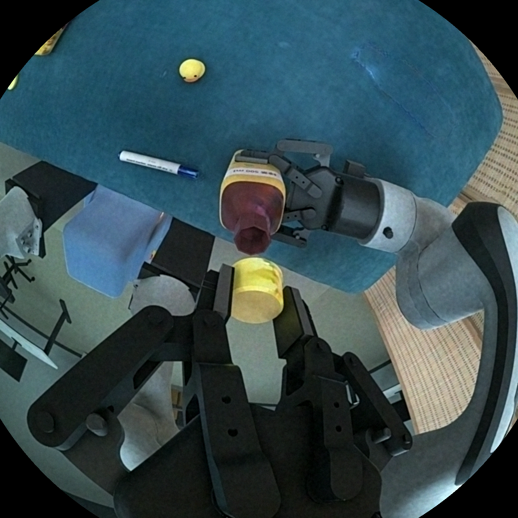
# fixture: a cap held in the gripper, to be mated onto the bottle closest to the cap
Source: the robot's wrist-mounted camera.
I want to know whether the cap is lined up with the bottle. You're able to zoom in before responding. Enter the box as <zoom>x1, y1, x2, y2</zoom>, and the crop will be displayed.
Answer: <zoom>190, 190, 330, 330</zoom>
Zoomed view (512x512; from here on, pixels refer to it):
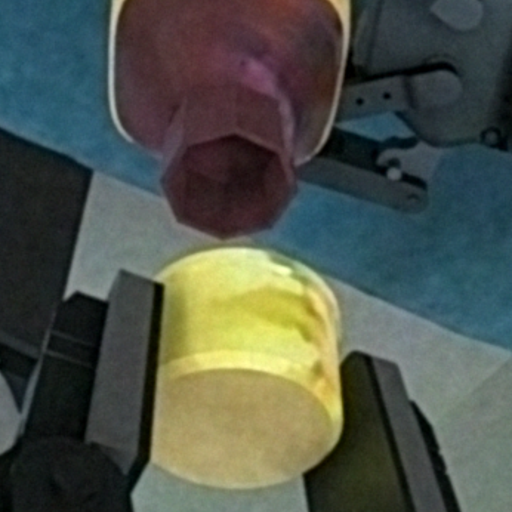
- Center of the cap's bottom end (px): [238, 325]
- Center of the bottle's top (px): [229, 187]
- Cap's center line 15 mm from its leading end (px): [236, 394]
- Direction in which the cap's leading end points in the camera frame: [0.00, -0.61, 0.79]
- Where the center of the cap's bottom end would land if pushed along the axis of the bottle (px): [235, 191]
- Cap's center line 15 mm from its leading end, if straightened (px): [239, 397]
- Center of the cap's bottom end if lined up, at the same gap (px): [230, 321]
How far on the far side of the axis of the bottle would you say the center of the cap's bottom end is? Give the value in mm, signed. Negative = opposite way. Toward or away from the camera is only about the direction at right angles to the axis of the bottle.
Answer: 1.1
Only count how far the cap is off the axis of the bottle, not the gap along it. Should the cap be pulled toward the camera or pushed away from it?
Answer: pulled
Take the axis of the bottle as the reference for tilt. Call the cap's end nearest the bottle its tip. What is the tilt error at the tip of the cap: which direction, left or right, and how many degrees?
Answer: Right, 2°
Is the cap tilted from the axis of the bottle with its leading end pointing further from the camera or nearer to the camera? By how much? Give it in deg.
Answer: Further, 2°
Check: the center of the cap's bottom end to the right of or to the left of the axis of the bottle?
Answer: Right
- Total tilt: 3°
